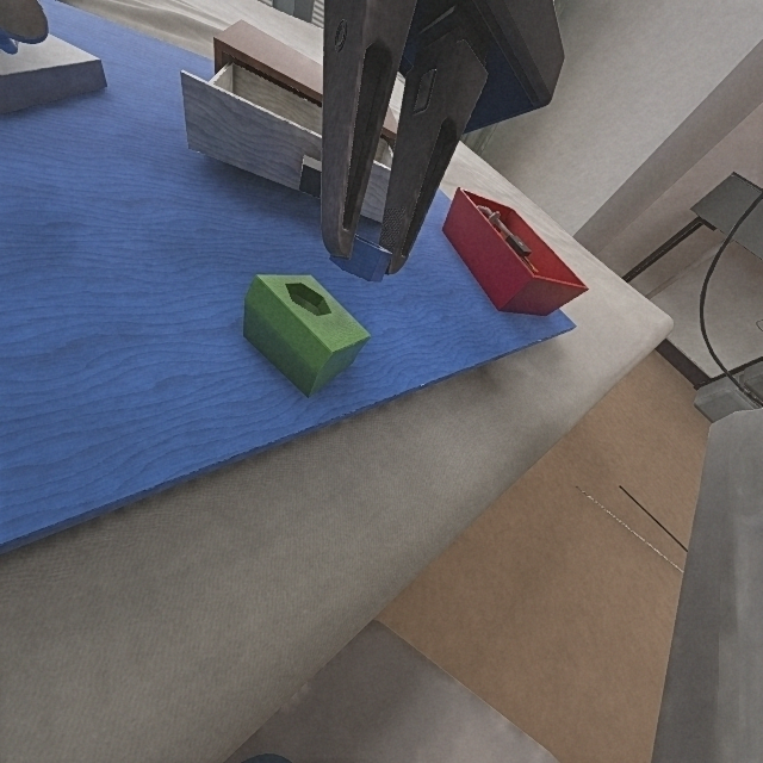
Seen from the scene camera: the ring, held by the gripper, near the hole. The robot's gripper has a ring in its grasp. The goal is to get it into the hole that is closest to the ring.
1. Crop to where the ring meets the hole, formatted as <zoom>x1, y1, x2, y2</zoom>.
<zoom>250, 200, 450, 400</zoom>
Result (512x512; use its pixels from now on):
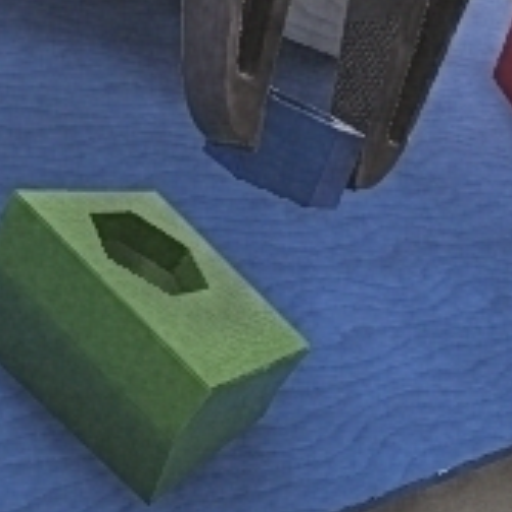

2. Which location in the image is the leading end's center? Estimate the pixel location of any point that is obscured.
[270, 181]

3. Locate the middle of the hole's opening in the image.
[151, 252]

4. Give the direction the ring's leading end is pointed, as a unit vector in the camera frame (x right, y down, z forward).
[-0.40, 0.80, 0.45]

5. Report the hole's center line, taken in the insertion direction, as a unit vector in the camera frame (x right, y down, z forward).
[-0.60, 0.62, 0.50]

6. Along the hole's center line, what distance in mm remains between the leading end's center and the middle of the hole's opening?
28.5 mm

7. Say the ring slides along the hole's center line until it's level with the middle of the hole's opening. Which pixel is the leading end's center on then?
[183, 310]

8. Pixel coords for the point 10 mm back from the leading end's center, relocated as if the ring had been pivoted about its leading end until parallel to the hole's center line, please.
[306, 127]

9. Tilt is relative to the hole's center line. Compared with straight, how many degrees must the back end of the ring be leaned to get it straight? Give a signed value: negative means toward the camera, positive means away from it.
-8°

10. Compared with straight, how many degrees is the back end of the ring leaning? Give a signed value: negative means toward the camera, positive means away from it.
+8°

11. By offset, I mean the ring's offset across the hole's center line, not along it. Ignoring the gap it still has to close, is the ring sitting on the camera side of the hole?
Yes

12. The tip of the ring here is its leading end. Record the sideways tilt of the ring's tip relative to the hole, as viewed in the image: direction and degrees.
Right, 13°

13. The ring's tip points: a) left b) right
b
